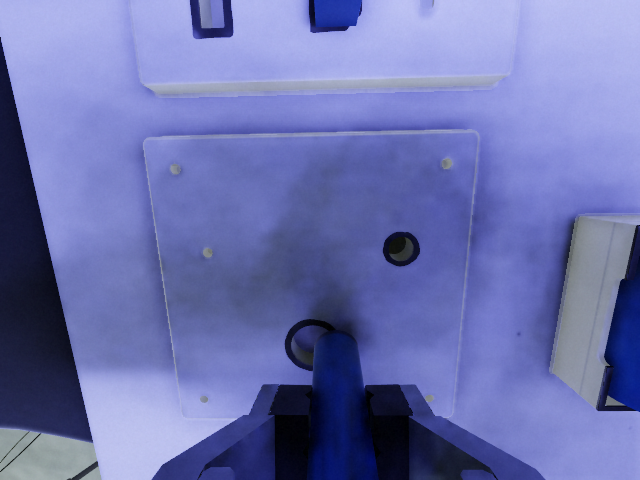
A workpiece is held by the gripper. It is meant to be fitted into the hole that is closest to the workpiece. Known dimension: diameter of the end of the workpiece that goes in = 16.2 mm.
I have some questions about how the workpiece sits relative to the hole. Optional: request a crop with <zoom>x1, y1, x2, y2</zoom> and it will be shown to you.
<zoom>200, 230, 450, 480</zoom>
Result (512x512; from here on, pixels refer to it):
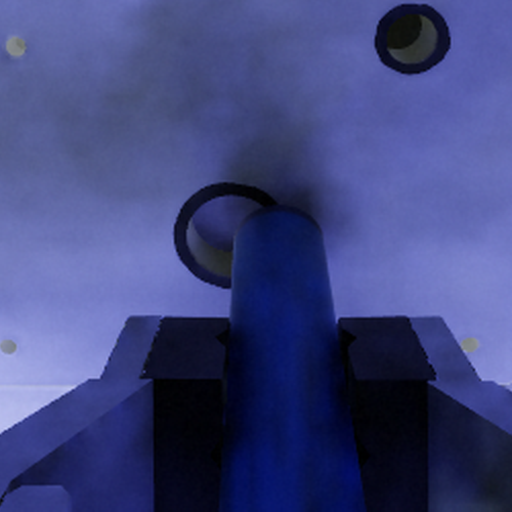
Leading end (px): [278, 240]
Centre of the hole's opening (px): [232, 237]
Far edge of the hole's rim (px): [232, 278]
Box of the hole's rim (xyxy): [186, 195, 277, 277]
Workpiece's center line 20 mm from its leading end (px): [282, 334]
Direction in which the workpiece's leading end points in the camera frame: [0.02, -0.34, 0.94]
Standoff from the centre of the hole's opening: 3 mm
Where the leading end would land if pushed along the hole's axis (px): [277, 231]
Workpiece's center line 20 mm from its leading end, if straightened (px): [283, 319]
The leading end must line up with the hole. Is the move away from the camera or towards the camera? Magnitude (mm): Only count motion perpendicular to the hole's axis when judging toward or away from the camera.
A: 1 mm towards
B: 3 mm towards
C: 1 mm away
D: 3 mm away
C
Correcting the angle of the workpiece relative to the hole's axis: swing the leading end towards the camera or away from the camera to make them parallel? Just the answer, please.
Away
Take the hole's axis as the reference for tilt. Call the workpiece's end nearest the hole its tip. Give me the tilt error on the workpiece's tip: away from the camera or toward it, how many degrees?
Toward the camera, 7°
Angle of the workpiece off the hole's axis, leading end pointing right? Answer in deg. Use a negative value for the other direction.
0
